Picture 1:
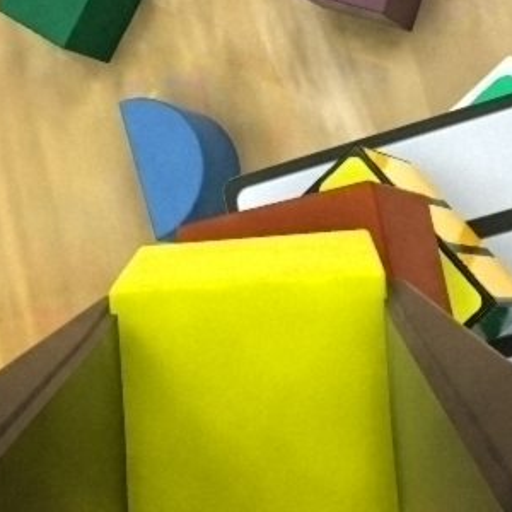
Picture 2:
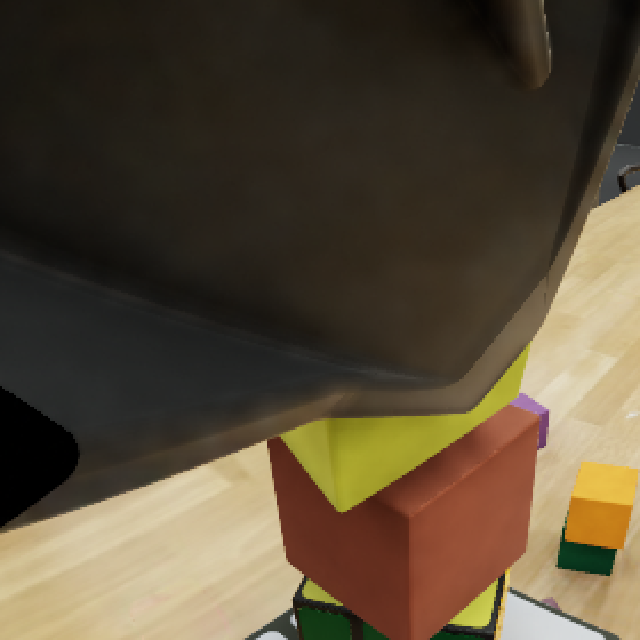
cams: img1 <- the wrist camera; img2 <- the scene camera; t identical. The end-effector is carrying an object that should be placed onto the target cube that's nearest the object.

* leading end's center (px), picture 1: x=262, y=351
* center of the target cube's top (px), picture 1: x=289, y=310
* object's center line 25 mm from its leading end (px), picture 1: x=257, y=413
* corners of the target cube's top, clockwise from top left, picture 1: x=171, y=226, x=371, y=176, x=419, y=403, x=210, y=441
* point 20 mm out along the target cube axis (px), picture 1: x=222, y=312
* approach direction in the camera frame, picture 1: [0.39, 0.13, 0.91]
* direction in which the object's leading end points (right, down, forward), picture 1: [0.05, -0.05, 1.00]
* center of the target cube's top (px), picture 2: x=403, y=422
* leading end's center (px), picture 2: x=369, y=382
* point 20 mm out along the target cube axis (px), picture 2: x=398, y=276
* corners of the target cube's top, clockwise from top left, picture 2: x=260, y=424, x=399, y=356, x=544, y=413, x=408, y=516
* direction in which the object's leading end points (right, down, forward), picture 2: [0.00, 0.80, 0.60]
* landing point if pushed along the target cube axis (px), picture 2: x=371, y=431
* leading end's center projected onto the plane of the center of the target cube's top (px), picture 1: x=285, y=348
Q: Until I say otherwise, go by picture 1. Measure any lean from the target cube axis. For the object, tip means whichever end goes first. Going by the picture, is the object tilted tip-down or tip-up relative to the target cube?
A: tip-up
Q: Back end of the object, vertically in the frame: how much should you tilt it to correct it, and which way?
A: 12.3°, up
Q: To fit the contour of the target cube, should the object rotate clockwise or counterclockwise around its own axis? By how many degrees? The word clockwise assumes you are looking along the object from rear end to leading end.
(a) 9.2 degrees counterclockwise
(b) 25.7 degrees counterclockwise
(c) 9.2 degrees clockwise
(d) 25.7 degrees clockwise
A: a
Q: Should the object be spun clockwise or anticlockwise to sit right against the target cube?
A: anticlockwise
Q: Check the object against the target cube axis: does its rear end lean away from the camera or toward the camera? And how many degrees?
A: toward, 19.4 degrees
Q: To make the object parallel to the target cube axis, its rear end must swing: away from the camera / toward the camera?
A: away
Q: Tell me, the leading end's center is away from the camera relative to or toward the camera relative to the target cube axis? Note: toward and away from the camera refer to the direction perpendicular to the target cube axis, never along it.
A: away
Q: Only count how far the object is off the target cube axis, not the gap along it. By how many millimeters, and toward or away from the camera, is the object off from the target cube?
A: 0.9 mm away from the camera.
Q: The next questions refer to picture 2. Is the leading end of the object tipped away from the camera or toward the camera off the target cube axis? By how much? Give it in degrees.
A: away, 22.8 degrees
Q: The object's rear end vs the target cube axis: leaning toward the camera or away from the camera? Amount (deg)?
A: toward, 22.8 degrees
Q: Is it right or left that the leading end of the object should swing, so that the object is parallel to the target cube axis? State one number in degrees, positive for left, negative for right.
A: -1.5
